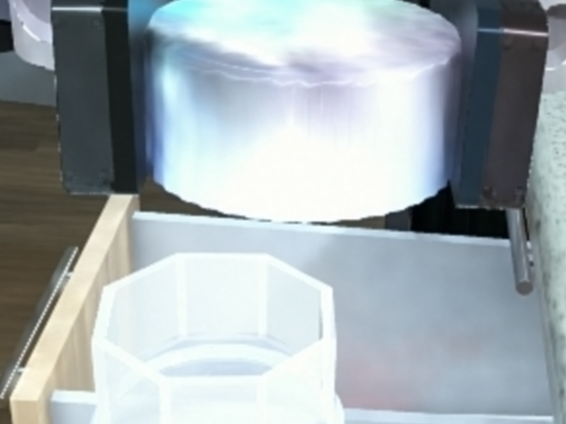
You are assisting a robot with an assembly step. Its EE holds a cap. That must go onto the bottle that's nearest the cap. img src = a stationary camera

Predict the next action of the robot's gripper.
Tilt the cap's back end 4° closer to the camera, pivoting on its lower end. Shift the cap 9.4 mm left and 3.0 mm closer to the camera. Then guide it straight on.
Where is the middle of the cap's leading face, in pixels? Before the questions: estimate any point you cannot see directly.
(302,158)
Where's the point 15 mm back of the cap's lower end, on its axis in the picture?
(304,25)
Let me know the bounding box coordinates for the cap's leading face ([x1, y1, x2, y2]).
[144, 105, 455, 224]
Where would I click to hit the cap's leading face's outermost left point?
(143,156)
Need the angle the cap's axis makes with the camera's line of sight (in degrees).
67°
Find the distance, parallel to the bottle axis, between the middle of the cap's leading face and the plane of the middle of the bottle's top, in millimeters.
18.6 mm
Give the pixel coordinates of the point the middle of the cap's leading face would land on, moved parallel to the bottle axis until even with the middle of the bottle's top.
(299,298)
